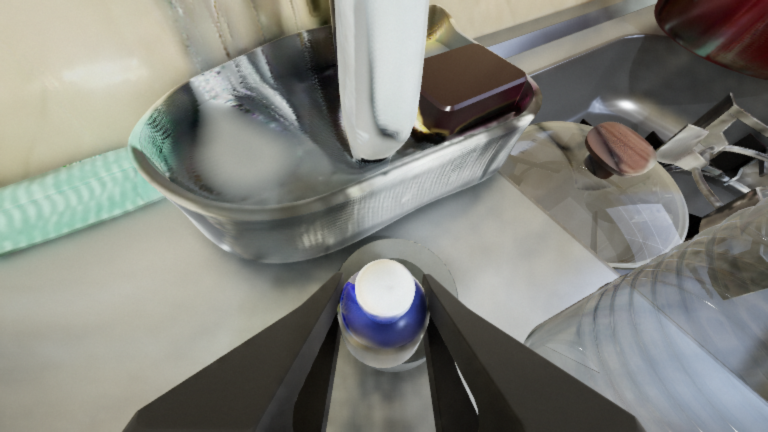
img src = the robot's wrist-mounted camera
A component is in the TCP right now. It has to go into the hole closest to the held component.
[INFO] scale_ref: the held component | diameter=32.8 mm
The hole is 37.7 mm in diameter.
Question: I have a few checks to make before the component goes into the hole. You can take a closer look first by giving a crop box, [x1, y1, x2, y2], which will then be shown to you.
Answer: [260, 190, 500, 430]
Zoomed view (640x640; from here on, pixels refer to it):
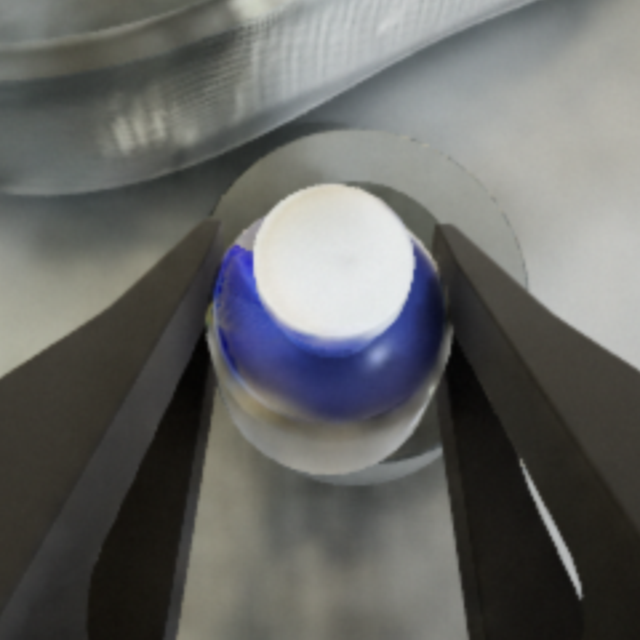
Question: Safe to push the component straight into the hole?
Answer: Not yet. Tilt the component's top 5° nearer to the camera, pivoting on its bottom. Shift the component 3.5 mm to the right and 19.5 mm further from the camera. Then guide it straight in.
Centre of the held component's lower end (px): x=326, y=352
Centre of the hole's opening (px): x=360, y=274
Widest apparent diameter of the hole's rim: 208 px
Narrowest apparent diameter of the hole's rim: 197 px
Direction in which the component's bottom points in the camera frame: [-0.05, 0.62, 0.78]
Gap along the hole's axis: 19.6 mm
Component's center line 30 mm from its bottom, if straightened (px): x=333, y=287
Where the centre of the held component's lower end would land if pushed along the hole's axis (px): x=322, y=381
